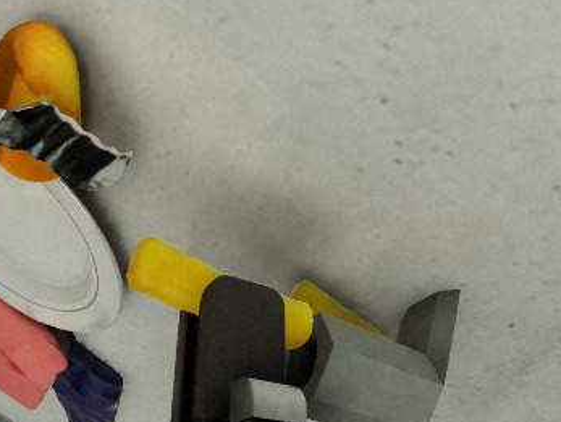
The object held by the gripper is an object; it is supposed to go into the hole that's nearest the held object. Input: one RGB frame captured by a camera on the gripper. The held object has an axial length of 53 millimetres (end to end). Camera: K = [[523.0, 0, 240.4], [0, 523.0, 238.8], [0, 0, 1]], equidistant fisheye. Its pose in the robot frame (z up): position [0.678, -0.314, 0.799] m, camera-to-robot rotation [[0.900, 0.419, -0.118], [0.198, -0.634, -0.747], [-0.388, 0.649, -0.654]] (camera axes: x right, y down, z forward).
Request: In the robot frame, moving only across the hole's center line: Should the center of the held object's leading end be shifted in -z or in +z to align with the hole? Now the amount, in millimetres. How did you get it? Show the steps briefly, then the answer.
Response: Move down in the image ≈ 9.2 mm, along [0.07, -0.55, 0.83]
Move away from the camera ≈ 2.0 mm, along [-0.43, -0.77, -0.47]
z: 9.2 × 0.83 + 2.0 × -0.47 = 6.7 mm
=> +z, 6.7 mm
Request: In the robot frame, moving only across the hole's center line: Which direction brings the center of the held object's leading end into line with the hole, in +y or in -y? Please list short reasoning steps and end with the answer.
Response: Move down in the image ≈ 9.2 mm, along [0.07, -0.55, 0.83]
Move away from the camera ≈ 2.0 mm, along [-0.43, -0.77, -0.47]
y: 9.2 × -0.55 + 2.0 × -0.77 = -6.6 mm
=> -y
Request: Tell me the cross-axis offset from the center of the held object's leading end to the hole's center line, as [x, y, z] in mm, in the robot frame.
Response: [-0.2, -6.6, 6.7]
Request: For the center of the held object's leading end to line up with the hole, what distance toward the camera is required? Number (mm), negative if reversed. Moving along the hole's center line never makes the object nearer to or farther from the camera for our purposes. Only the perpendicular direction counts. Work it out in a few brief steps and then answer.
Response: Leading end at (305, 329), hole at (301, 361)
Gap along the axis ≈ 3.8 mm
Pushed straight in, it lands at (315, 333)
Its miss has a component of 3.4 px toward the camera
Scale that way ≈ 1.72 px/mm
Offset = 3.4 / 1.72 = 2.0 mm
=> -2.0
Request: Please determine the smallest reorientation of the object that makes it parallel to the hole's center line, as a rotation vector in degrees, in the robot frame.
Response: [0, -1, 1]
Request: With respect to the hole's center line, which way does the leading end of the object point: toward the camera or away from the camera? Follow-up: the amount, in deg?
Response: away, 1°
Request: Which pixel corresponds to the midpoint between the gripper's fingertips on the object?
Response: (235, 298)
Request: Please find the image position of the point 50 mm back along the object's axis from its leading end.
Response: (145, 263)
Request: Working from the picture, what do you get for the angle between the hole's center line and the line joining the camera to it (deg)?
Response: 60°
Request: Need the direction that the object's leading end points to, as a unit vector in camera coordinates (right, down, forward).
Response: [0.85, 0.39, 0.34]
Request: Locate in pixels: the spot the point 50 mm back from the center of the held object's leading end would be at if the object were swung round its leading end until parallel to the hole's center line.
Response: (144, 262)
